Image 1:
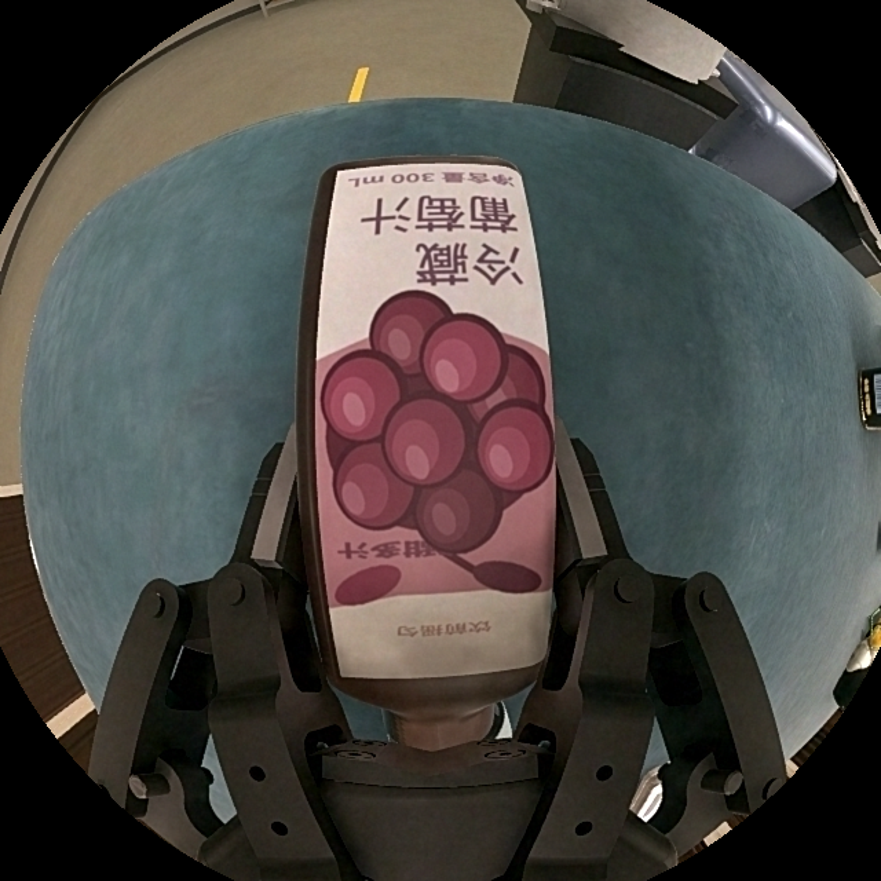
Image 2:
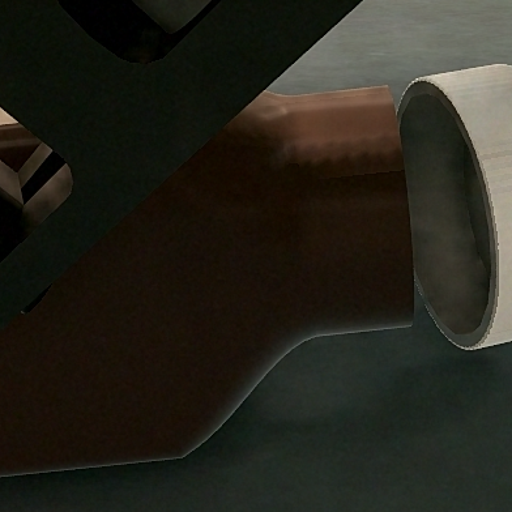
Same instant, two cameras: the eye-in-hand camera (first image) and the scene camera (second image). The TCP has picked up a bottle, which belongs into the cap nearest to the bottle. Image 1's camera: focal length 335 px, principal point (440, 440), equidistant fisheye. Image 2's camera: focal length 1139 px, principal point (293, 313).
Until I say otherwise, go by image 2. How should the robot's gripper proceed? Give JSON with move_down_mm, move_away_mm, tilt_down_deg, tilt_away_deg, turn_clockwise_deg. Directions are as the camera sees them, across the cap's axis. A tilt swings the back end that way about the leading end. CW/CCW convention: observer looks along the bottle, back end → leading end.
{"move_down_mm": 2.4, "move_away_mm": 1.8, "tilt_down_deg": 5, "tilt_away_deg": -13, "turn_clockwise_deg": 0}
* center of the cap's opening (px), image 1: (445, 720)
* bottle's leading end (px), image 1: (438, 715)
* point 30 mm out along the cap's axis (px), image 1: (418, 659)
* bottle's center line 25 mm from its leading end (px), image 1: (435, 658)
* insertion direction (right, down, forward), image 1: [0.27, 0.96, 0.02]
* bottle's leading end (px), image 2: (397, 207)
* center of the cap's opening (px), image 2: (439, 215)
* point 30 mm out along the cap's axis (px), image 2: (242, 255)
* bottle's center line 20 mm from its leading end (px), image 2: (259, 221)
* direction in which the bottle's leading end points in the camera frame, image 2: [0.99, -0.11, -0.02]
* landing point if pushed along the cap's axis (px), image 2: (440, 198)
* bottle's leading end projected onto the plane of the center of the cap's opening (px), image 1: (443, 727)
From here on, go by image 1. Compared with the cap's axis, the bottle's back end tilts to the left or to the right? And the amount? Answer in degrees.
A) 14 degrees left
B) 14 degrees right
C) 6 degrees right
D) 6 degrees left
B
